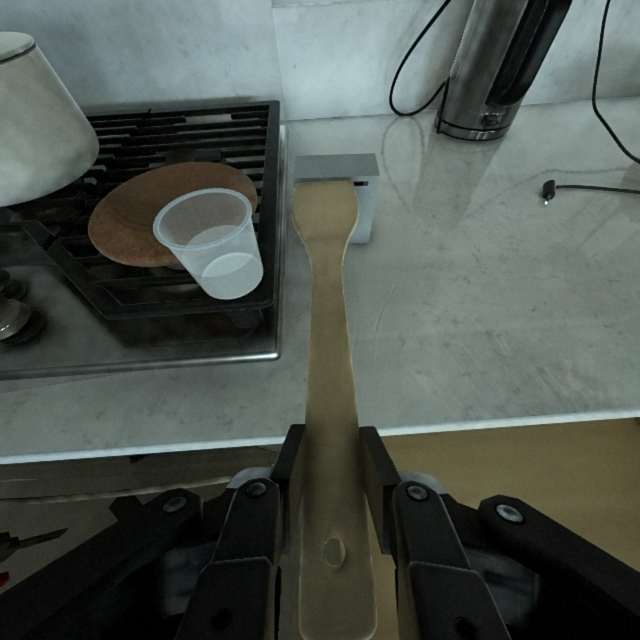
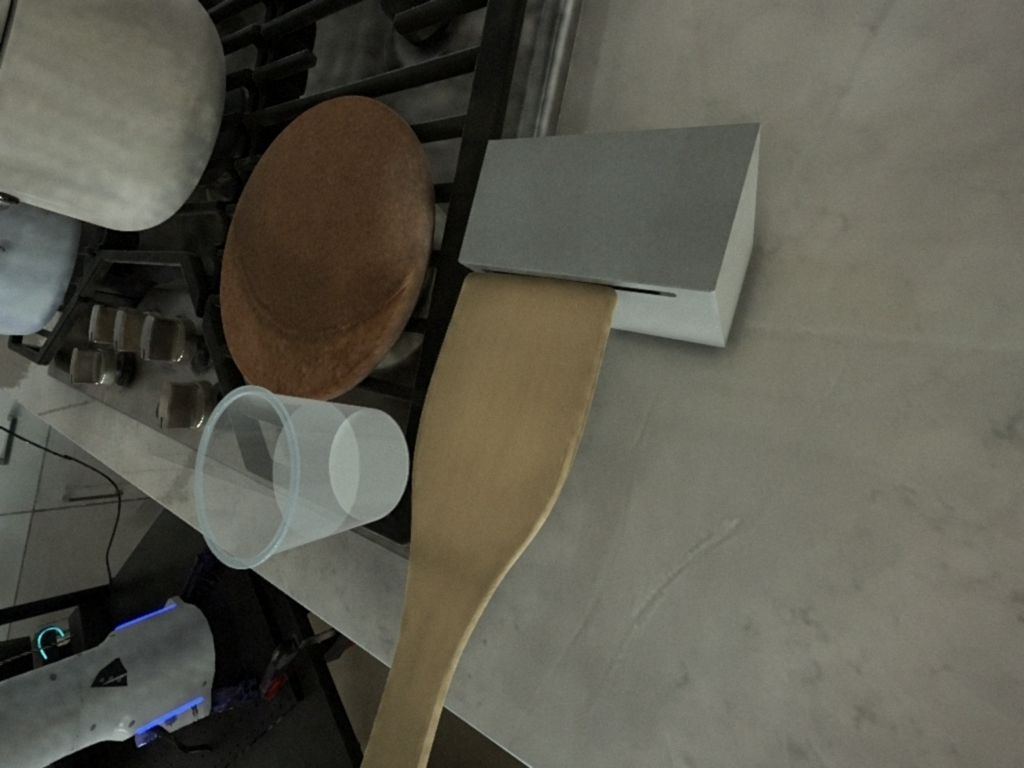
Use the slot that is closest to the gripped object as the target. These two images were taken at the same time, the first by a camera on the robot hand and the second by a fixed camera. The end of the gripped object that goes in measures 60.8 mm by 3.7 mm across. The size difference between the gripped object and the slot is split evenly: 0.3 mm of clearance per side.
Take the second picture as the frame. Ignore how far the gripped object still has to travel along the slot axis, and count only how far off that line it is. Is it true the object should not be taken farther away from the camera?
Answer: Yes
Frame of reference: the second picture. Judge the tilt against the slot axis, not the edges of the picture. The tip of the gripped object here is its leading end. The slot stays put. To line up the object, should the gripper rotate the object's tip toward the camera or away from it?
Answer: Rotate the tip 4° toward the camera.
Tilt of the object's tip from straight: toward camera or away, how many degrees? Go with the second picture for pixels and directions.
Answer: Away, 4°
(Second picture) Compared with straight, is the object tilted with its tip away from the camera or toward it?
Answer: It's tilted with its tip away from the camera.
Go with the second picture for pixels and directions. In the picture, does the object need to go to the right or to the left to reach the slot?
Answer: It needs to go to the right.
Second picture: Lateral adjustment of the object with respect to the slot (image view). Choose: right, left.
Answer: Right
